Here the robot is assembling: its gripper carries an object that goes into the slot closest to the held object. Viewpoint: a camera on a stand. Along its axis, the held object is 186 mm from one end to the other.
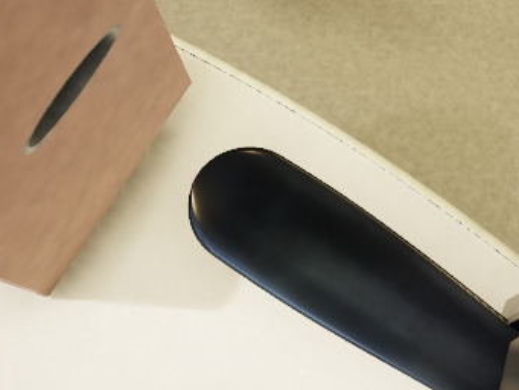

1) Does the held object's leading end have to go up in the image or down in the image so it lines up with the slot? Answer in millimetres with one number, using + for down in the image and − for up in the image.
-2.4
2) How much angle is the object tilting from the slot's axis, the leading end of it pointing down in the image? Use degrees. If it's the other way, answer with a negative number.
-4
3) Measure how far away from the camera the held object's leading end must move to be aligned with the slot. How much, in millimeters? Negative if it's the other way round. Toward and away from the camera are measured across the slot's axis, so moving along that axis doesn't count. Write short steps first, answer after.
Leading end at x=198, y=173, slot at x=73, y=87
Gap along the axis ≈ 22.6 mm
Pushed straight in, it lands at x=88, y=112
Its miss has a component of 25.8 px away from the camera
Scale that way ≈ 2.5 px/mm
Offset = 25.8 / 2.5 = 10.3 mm
So: -10.3
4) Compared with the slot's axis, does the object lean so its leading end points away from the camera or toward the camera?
Toward
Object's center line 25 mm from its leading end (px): x=322, y=253
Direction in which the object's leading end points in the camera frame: [-0.84, -0.54, 0.03]
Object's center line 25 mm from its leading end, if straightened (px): x=327, y=244
